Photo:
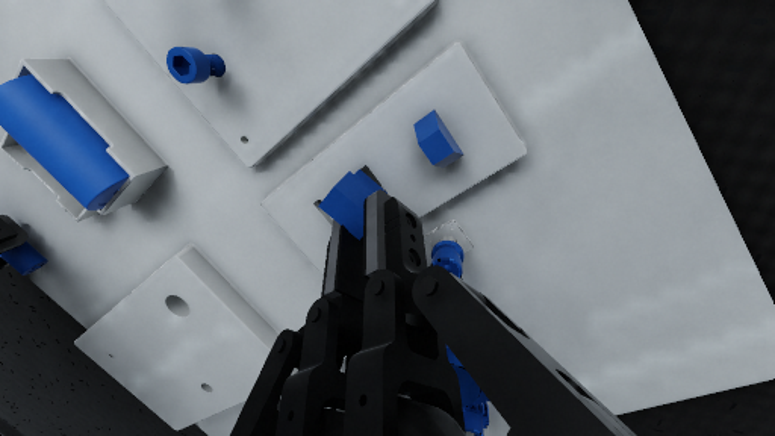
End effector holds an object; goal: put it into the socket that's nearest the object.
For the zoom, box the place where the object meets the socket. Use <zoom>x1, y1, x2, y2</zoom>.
<zoom>290, 100, 450, 260</zoom>
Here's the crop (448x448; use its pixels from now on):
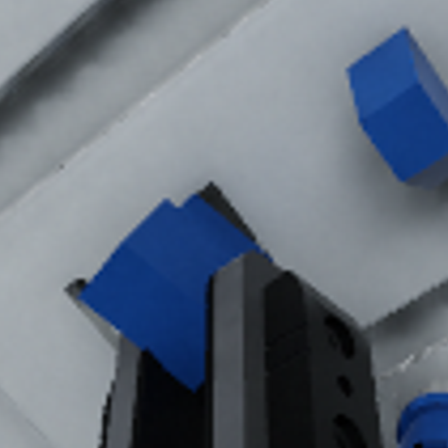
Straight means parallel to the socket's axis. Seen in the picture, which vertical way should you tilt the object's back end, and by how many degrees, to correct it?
Up, 5°
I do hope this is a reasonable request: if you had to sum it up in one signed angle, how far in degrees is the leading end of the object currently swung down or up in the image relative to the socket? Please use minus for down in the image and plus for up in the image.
+5°
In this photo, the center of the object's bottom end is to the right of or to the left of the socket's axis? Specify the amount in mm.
Left, 1 mm
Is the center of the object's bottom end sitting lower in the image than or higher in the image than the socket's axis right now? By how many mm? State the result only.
0 mm
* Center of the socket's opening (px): (224, 242)
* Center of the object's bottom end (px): (219, 242)
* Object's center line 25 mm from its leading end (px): (161, 316)
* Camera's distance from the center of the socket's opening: 15.0 cm
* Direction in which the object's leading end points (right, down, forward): [0.28, -0.49, 0.83]
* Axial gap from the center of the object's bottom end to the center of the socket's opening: 1 mm
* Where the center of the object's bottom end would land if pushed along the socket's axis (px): (221, 240)
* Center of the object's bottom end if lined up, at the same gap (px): (223, 244)
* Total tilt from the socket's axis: 7°
